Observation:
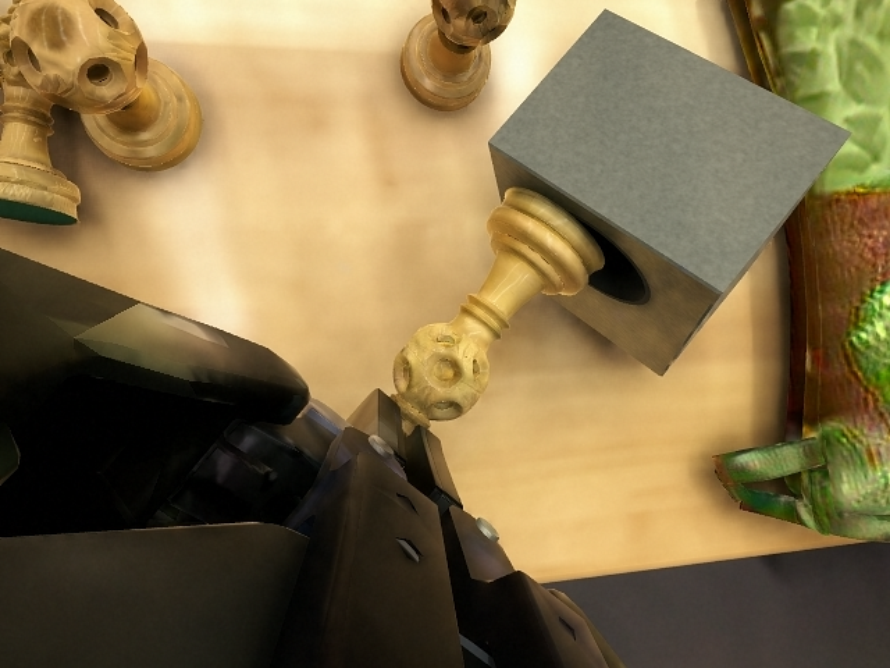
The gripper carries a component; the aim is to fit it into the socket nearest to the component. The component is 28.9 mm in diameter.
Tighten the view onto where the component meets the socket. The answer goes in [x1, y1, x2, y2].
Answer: [260, 30, 730, 500]
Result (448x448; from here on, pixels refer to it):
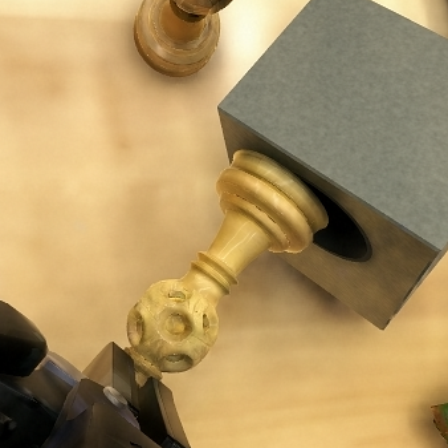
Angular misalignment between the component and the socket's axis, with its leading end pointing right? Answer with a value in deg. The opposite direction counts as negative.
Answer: -1
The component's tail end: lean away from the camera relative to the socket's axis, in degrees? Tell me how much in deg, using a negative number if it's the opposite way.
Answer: -1
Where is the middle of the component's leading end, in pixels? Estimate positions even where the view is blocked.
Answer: (279, 190)
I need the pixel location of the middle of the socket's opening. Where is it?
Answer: (311, 215)
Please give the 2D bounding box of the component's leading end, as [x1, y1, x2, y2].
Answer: [233, 149, 328, 229]
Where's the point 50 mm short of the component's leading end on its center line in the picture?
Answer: (151, 349)
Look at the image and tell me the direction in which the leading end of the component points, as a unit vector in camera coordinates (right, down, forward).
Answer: [0.63, -0.77, 0.10]
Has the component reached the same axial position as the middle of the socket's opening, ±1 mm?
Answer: yes
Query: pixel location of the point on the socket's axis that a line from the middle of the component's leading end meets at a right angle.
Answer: (309, 218)
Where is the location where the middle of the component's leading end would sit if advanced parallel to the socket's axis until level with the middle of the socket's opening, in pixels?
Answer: (281, 187)
